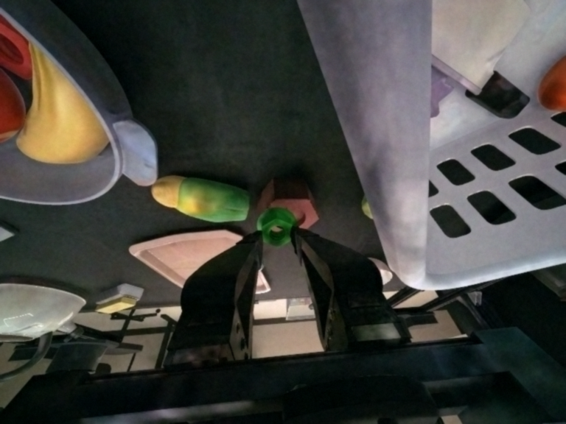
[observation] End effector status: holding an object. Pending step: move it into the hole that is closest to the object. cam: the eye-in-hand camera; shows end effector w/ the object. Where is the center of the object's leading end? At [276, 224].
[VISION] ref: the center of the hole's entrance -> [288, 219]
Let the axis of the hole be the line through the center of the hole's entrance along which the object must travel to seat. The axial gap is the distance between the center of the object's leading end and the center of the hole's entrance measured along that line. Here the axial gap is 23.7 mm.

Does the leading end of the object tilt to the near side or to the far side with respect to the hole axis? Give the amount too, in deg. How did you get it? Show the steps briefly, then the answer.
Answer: If it were straight, the object would be seen about 52° from end-on
It's seen about 30° from end-on
Its rear end leans 52 - 30 = 22° to the near side, so its leading end points to the far side
Answer: far side, 22°
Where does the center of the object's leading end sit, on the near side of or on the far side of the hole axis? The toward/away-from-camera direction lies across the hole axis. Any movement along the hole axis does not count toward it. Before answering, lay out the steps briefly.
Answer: Leading end at [276, 224], hole at [288, 219]
Gap along the axis ≈ 23.7 mm
Pushed straight in, it lands at [275, 204]
Its miss has a component of 15.8 px to the near side
Scale that way ≈ 0.7 px/mm
Offset = 15.8 / 0.7 = 22.6 mm
Answer: near side
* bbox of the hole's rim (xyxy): [272, 207, 305, 229]
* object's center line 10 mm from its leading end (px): [277, 231]
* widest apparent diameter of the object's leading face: 40 px
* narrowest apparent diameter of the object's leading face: 34 px
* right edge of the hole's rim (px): [305, 217]
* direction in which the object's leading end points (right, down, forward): [-0.07, -0.44, 0.90]
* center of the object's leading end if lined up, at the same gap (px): [291, 238]
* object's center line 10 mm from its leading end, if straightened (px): [277, 234]
